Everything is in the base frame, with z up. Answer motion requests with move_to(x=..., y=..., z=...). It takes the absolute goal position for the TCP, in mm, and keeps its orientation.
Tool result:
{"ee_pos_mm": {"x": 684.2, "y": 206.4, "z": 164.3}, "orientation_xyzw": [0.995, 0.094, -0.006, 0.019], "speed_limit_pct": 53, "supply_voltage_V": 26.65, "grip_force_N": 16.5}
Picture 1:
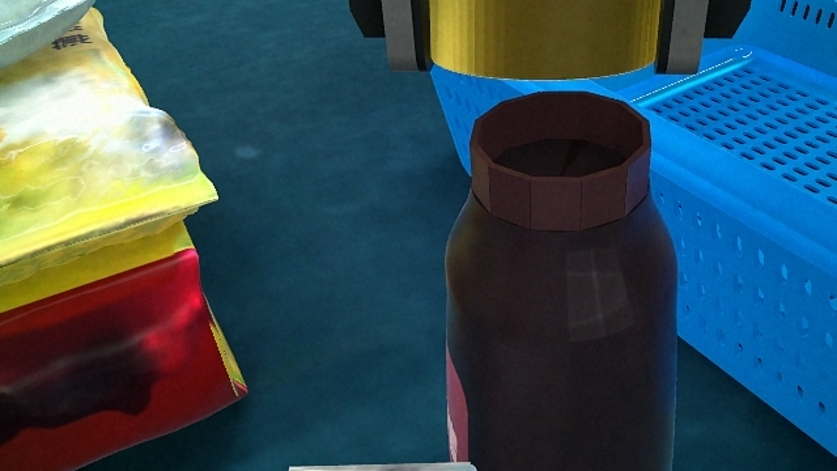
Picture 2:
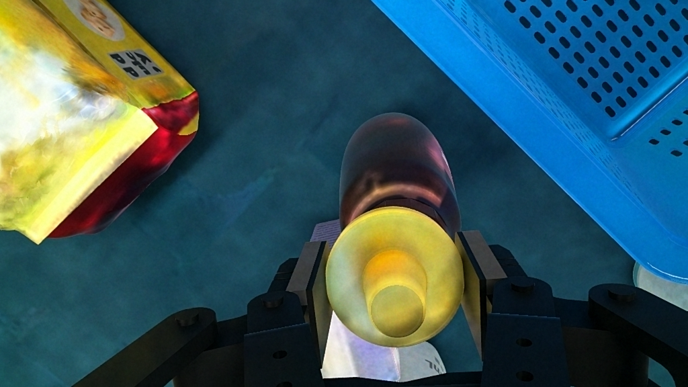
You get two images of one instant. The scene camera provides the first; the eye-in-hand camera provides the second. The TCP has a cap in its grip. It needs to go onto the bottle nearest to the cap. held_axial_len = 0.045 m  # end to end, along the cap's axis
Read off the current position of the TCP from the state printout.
{"x": 684.2, "y": 206.4, "z": 164.3}
